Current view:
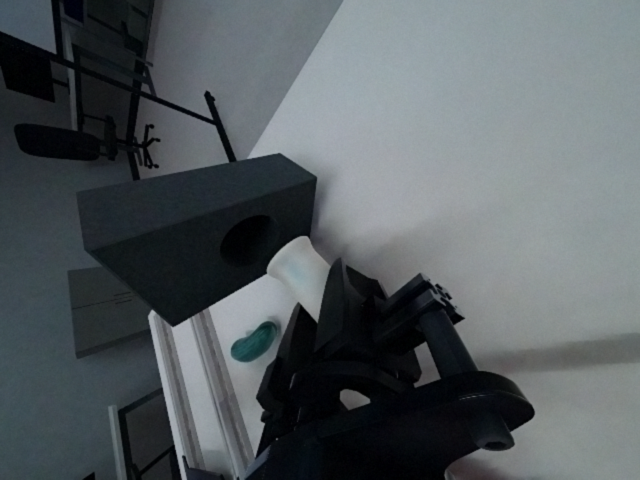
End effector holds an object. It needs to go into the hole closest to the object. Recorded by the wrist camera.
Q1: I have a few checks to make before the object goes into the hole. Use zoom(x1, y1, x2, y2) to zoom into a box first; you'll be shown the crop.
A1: zoom(190, 170, 370, 350)
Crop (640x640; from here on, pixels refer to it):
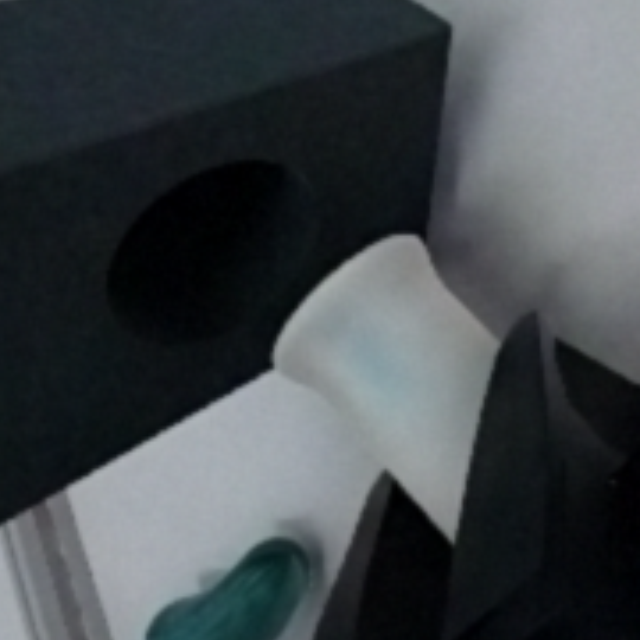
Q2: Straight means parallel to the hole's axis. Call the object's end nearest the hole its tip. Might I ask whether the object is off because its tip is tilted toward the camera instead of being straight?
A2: Yes
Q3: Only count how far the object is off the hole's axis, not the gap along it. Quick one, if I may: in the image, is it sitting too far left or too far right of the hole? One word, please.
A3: right
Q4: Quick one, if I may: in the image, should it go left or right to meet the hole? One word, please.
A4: left
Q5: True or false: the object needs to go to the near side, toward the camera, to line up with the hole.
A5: True
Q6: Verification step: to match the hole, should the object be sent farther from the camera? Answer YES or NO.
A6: NO
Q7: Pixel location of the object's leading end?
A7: [348, 301]
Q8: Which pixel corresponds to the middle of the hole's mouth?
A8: [224, 257]
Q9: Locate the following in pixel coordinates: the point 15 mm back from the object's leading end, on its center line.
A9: [412, 370]
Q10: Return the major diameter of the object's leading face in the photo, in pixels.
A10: 193 px
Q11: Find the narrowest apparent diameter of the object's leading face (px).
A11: 60 px
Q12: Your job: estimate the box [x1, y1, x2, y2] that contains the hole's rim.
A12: [106, 161, 319, 344]
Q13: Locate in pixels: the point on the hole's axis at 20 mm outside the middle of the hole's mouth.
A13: [299, 345]
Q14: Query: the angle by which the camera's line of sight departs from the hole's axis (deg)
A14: 49 degrees
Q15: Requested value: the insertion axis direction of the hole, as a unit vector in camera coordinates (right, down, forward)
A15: [-0.67, -0.58, 0.46]
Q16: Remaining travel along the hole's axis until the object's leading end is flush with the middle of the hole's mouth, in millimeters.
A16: 12.5 mm
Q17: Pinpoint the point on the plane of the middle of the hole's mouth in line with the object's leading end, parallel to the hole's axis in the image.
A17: [304, 254]
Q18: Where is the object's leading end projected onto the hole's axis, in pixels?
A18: [269, 310]
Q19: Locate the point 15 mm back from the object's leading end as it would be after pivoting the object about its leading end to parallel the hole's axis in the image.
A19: [408, 364]
